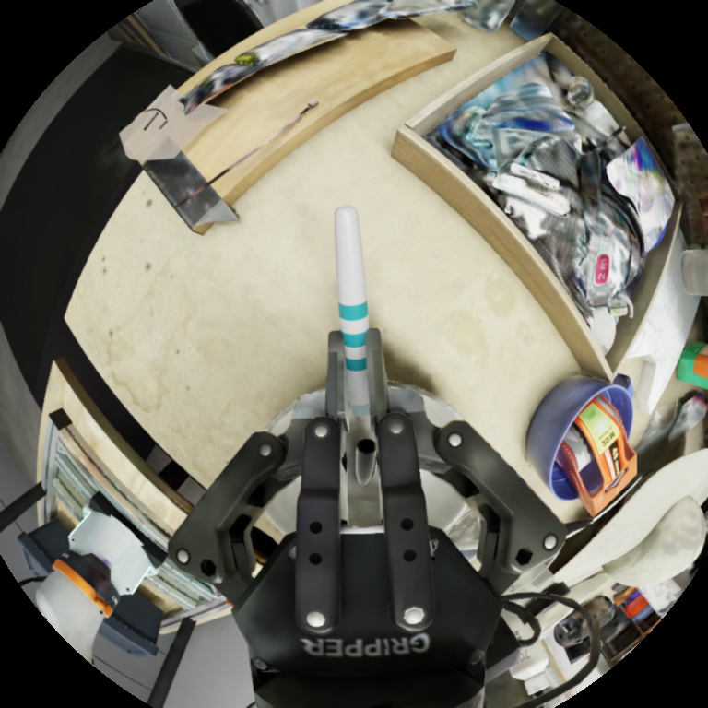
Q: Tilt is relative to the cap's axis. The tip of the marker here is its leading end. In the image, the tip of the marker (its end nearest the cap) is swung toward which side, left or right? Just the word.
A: right

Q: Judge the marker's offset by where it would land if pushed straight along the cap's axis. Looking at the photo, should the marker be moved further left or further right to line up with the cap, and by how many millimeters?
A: Further right, 4 mm

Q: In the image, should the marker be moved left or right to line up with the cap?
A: Right

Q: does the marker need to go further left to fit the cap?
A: no

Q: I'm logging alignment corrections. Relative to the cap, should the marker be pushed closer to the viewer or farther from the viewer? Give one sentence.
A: It should be pushed farther from the viewer.

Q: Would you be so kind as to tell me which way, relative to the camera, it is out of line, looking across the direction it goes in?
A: Toward the camera
